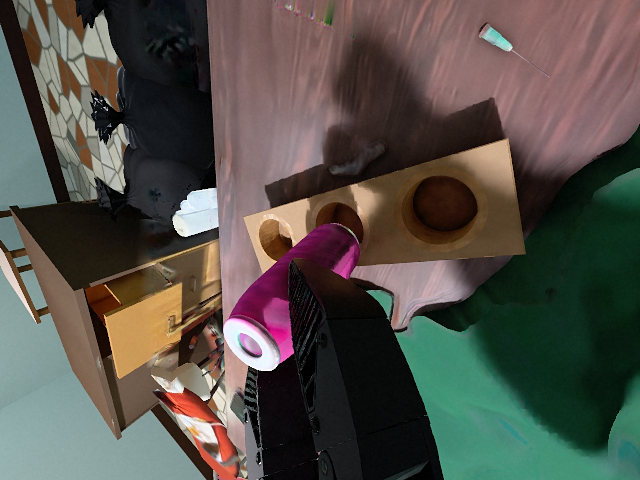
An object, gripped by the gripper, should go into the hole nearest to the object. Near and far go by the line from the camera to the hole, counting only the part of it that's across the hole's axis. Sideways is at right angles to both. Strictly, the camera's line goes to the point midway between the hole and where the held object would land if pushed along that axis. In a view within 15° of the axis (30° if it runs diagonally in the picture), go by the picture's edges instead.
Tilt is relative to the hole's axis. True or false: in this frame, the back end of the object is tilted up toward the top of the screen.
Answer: False
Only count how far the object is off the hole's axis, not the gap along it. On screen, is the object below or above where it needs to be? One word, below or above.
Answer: below
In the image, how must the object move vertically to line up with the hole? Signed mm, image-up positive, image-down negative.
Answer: +10.1 mm
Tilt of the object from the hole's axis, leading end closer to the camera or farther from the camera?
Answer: Farther
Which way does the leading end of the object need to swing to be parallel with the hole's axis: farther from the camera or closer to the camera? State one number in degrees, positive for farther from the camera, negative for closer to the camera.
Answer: -2
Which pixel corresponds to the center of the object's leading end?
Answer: [336, 245]
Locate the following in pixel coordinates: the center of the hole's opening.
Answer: [338, 229]
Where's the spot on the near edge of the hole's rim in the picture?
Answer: [358, 216]
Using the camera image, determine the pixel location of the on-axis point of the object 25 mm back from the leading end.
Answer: [323, 260]
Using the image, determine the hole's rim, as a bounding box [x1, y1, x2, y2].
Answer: [315, 202, 363, 254]
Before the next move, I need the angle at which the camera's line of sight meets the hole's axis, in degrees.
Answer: 34
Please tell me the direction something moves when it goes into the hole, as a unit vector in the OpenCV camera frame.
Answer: [0.54, -0.30, 0.78]
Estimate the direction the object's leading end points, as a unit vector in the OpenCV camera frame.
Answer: [0.43, -0.42, 0.80]
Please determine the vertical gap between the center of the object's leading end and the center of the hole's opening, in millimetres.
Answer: 11.9
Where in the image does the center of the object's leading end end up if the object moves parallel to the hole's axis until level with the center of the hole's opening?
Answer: [344, 240]
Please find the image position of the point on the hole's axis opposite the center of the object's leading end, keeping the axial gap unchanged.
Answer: [330, 233]
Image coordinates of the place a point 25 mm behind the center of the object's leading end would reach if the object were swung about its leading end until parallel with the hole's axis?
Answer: [319, 256]
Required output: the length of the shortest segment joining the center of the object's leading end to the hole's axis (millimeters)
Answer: 10.1
